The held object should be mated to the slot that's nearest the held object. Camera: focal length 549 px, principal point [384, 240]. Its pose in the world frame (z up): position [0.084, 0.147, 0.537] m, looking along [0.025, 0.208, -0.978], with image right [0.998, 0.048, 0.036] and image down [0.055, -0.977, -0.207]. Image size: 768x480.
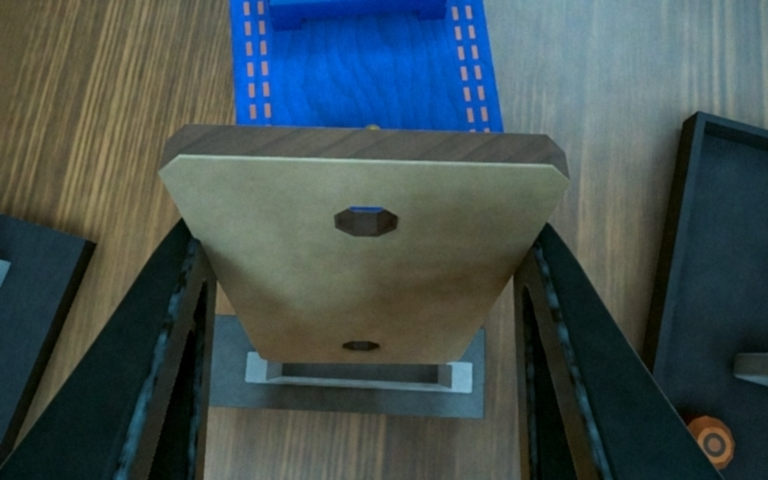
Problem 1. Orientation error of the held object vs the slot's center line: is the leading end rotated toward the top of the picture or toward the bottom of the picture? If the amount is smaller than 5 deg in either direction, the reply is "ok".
down
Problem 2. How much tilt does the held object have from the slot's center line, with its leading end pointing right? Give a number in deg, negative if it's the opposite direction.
-1
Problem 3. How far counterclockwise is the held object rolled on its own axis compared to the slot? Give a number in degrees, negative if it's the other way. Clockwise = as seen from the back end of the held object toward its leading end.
+2
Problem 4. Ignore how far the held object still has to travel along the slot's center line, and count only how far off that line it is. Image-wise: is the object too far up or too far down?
Too far up
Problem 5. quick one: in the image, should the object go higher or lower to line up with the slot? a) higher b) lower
b
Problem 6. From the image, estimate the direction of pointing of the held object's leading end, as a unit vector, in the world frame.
[0.00, -0.27, -0.96]
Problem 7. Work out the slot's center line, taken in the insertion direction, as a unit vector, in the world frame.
[0.00, 0.00, -1.00]
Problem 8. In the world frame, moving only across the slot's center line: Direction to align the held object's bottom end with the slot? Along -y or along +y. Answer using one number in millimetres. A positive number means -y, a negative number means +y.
+5.8
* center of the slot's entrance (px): [359, 372]
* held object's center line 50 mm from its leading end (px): [362, 290]
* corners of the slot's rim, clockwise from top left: [267, 355], [452, 364], [452, 389], [265, 380]
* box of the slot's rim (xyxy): [265, 355, 452, 389]
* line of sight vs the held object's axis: 16 deg
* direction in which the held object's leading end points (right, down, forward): [-0.05, 0.46, 0.88]
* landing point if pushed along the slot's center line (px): [360, 354]
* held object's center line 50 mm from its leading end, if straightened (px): [359, 352]
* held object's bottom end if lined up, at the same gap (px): [359, 373]
